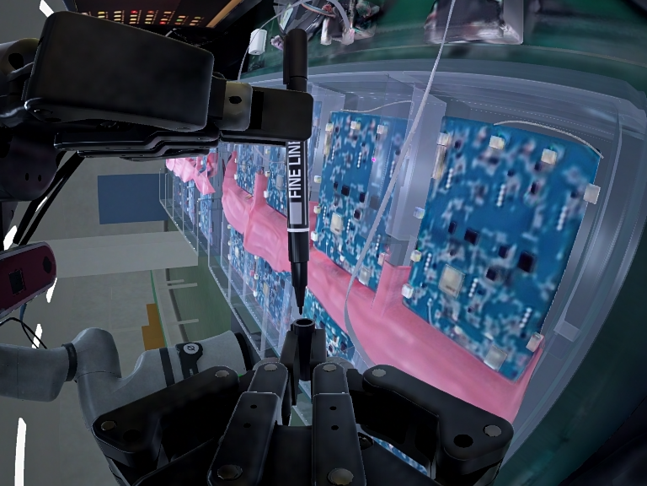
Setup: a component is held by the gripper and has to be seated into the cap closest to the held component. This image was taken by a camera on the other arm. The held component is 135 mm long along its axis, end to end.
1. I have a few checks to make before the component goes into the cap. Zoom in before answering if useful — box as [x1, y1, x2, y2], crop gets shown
[250, 240, 350, 340]
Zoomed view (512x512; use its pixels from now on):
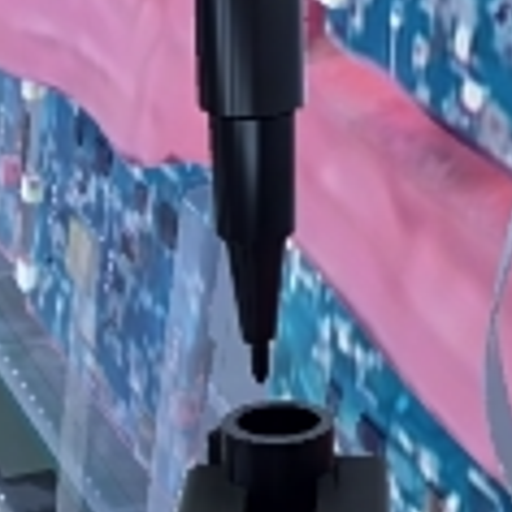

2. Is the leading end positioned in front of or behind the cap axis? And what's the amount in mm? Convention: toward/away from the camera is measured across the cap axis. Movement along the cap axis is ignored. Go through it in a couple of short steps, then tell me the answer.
Leading end at (260, 383), cap at (278, 421)
Gap along the axis ≈ 5.9 mm
Pushed straight in, it lands at (263, 441)
Its miss has a component of 18.9 px toward the viewer
Scale that way ≈ 4.19 px/mm
Offset = 18.9 / 4.19 = 4.5 mm
Answer: 4.5 mm in front
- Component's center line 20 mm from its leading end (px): (254, 176)
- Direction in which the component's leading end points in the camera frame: [0.01, 0.99, 0.15]
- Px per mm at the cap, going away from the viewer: 4.1
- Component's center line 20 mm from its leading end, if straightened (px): (252, 176)
